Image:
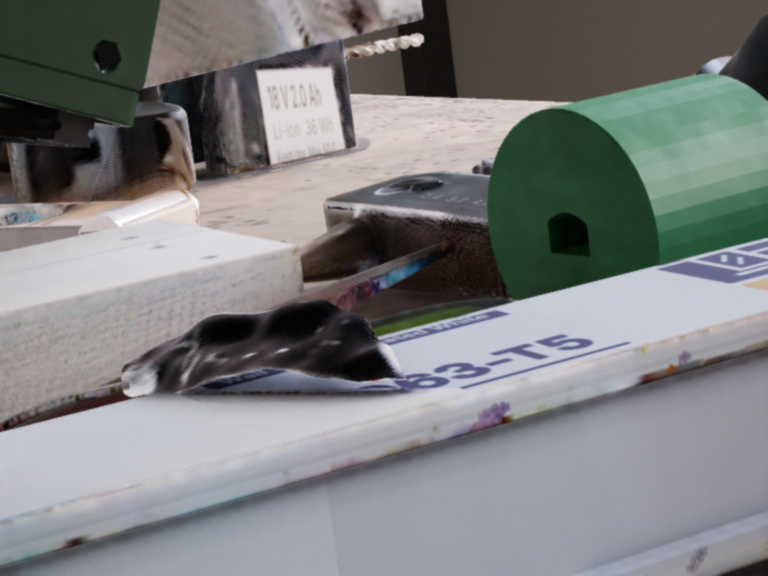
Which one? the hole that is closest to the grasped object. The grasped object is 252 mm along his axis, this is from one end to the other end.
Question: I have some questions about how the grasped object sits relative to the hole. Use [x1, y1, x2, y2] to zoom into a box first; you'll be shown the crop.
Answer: [330, 30, 630, 330]
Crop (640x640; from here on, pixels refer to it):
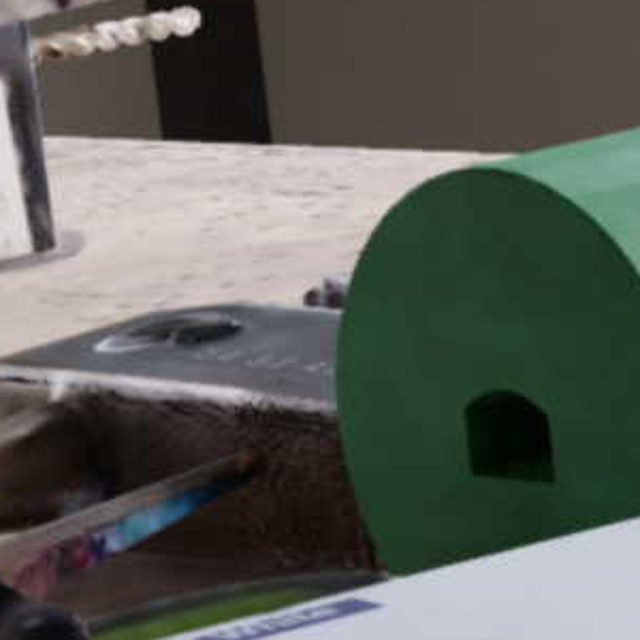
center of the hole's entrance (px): [508, 434]
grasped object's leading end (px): [259, 458]
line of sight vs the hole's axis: 50°
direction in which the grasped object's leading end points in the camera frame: [0.76, -0.34, 0.55]
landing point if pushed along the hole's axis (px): [458, 405]
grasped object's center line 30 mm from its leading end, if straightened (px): [38, 516]

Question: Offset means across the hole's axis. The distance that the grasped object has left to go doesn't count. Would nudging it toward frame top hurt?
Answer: Yes

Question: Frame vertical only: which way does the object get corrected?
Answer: Toward the bottom

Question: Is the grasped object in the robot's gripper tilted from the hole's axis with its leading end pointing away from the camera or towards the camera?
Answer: towards

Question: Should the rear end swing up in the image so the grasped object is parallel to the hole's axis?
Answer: yes

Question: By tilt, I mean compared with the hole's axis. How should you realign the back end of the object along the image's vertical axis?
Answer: Tilt it up

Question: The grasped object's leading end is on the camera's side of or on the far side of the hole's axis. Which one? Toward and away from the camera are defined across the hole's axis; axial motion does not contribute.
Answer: far side
